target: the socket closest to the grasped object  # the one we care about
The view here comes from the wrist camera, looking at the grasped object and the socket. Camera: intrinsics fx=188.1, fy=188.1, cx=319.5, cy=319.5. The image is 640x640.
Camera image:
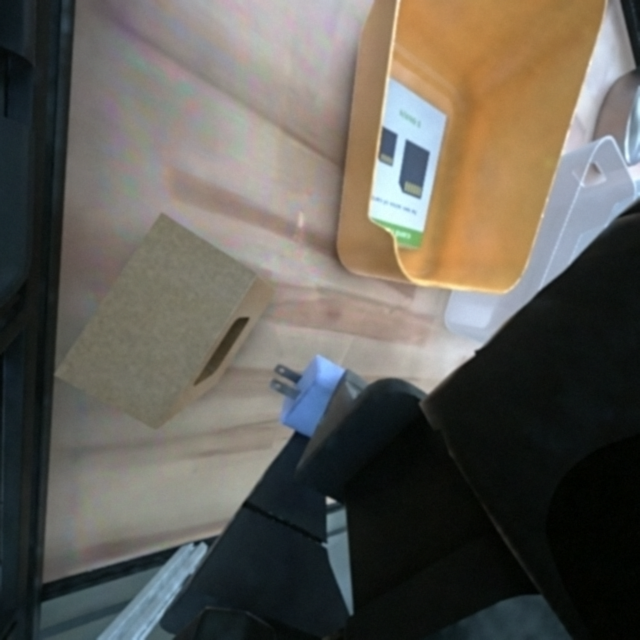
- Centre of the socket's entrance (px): (224, 348)
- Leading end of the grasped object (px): (273, 373)
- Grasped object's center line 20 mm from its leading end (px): (305, 390)
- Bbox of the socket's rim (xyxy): [189, 316, 251, 389]
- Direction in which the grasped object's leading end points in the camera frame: [-0.82, -0.52, -0.23]
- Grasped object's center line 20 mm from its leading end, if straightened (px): (305, 392)
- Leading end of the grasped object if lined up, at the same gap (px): (271, 376)
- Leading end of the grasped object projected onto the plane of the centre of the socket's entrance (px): (225, 344)

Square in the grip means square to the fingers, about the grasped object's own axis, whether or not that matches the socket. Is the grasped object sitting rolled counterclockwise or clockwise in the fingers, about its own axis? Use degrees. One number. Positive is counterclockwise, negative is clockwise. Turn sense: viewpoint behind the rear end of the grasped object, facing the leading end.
0

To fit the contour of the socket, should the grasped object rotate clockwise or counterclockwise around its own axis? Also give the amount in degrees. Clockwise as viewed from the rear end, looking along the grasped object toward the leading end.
Clockwise, 17 deg

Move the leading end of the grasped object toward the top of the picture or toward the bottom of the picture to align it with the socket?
Down

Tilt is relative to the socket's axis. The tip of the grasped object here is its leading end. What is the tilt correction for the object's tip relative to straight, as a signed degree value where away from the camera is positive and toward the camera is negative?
+8°

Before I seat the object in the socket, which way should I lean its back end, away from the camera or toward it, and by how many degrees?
Toward the camera, by 8 degrees.

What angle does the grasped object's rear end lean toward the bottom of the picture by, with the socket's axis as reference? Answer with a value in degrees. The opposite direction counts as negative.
-3

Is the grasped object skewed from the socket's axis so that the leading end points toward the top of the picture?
No
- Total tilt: 9 deg
